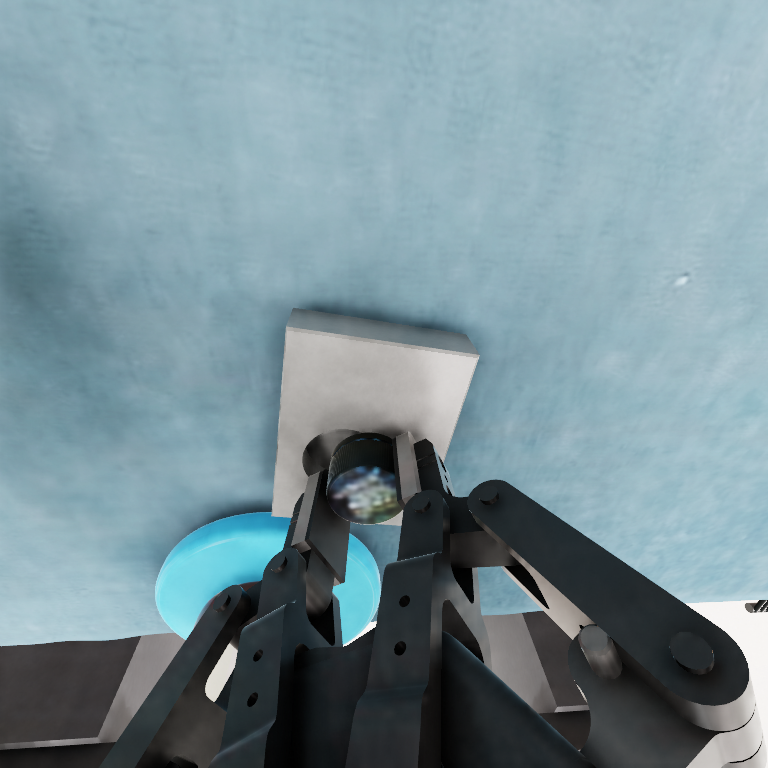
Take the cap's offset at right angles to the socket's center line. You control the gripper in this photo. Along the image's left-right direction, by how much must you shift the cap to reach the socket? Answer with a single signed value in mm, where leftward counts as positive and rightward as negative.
+9.7 mm
